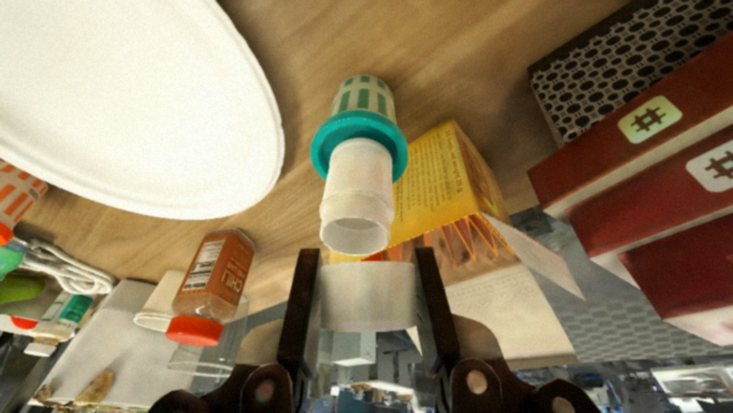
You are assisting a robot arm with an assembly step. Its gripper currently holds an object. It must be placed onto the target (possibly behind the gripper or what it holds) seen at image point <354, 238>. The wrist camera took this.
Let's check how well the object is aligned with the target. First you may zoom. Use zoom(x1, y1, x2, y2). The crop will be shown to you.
zoom(280, 173, 520, 413)
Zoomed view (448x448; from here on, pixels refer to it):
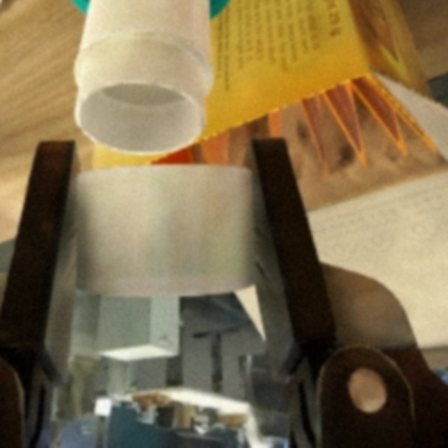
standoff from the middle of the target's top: 1.75 cm
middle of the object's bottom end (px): [164, 173]
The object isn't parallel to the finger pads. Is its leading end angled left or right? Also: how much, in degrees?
0°
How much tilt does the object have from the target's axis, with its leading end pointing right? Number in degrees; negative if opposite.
-4
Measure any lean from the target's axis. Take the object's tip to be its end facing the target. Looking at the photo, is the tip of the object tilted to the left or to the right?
To the left.
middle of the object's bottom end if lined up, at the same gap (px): [135, 194]
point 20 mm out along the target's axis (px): [134, 206]
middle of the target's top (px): [140, 122]
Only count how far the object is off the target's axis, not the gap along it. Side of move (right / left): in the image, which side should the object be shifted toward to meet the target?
Left
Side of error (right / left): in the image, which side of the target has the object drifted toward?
Right
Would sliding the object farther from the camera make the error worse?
No
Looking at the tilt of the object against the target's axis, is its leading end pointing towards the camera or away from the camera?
towards
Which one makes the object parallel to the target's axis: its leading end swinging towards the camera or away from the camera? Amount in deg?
22° away
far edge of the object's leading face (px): [160, 180]
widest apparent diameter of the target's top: 132 px
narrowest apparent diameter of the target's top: 73 px
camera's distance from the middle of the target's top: 11.9 cm
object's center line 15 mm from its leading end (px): [166, 258]
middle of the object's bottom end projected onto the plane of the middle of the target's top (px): [167, 98]
